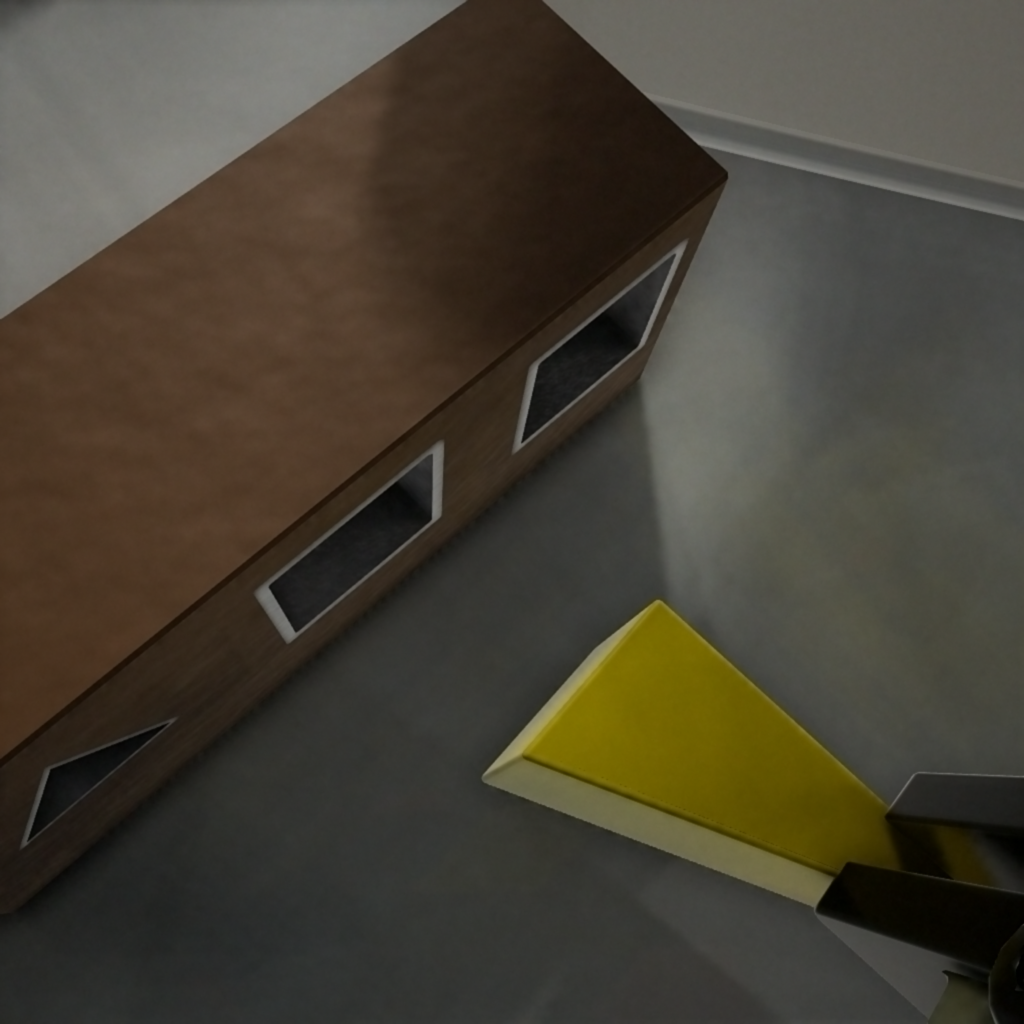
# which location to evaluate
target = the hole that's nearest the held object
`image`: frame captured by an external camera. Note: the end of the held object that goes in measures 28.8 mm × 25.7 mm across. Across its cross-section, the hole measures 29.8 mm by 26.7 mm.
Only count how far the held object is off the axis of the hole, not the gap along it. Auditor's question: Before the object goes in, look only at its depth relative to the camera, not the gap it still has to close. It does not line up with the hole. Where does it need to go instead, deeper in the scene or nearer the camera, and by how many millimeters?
Deeper in the scene, 7 mm
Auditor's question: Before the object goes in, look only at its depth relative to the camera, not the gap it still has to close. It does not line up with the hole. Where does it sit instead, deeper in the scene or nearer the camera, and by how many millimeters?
Nearer the camera, 7 mm
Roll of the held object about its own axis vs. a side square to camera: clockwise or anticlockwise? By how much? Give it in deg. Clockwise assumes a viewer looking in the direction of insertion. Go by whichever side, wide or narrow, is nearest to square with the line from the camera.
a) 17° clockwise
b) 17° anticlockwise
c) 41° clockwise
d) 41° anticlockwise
a
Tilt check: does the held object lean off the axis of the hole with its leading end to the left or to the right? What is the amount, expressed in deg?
left, 4°
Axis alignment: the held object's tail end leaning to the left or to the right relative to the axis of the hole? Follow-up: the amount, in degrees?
right, 4°
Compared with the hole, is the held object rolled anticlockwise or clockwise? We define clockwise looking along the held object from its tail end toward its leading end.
clockwise
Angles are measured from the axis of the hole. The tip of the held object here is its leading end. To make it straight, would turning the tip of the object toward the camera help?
No
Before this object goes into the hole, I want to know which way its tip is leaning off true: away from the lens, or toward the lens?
Toward the lens
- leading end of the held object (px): [563, 693]
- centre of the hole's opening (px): [359, 549]
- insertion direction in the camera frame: [-0.68, -0.71, 0.18]
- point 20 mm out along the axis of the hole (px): [456, 656]
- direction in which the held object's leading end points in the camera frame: [-0.73, -0.68, 0.09]
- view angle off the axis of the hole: 76°
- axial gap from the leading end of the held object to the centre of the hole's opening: 33 mm
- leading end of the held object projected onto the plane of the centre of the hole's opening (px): [390, 505]
